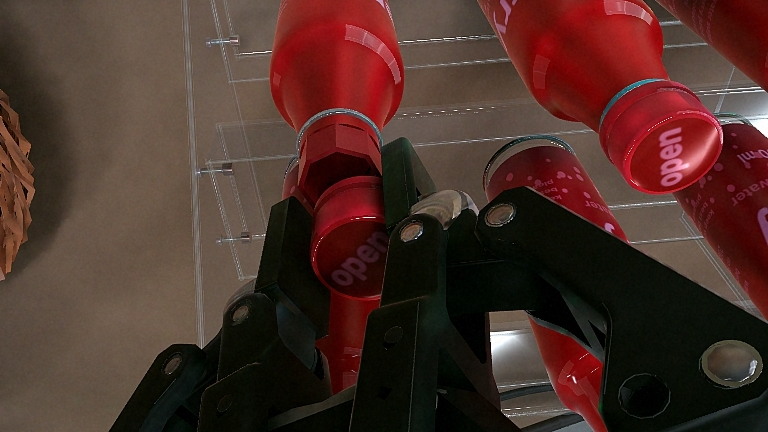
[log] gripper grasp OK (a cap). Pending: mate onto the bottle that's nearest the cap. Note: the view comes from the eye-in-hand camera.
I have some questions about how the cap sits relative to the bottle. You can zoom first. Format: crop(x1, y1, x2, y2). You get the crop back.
crop(270, 70, 490, 290)
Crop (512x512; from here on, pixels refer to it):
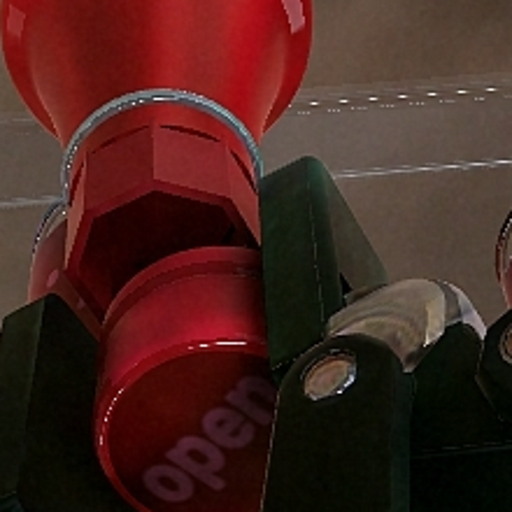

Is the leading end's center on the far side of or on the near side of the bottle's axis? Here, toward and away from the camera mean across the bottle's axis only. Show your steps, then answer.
Leading end at [222, 354], bottle at [164, 264]
Gap along the axis ≈ 9.0 mm
Pushed straight on, it lands at [219, 307]
Its miss has a component of 46.0 px to the far side
Scale that way ≈ 6.63 px/mm
Offset = 46.0 / 6.63 = 6.9 mm
Answer: Far side

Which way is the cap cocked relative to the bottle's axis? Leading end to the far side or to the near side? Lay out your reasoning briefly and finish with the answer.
If it were straight, the cap would be seen about 39° from end-on
It's seen about 34° from end-on
Its back end leans 39 - 34 = 5° to the near side, so its leading end points to the far side
Answer: Far side

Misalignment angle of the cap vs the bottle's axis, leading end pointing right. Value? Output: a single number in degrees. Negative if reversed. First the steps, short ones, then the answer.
Leading end at [222, 354]
10 mm back along its center line: [221, 403]
If it were straight, that would be at [227, 410]
The difference has a component of 5.7 px left
At about 8.92 px/mm, that's 5.7 / 8.92 = 0.6 mm
Its back end leans asin(0.6 / 10) = 3° that way, so its leading end points right
Answer: +3

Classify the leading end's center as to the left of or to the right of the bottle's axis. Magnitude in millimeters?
Right, 6.3 mm

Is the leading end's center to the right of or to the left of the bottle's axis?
Right
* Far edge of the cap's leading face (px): [226, 452]
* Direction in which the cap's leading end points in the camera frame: [-0.01, -0.55, 0.84]
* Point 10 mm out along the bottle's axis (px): [166, 315]
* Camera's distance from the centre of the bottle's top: 16.5 cm
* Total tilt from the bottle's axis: 7°
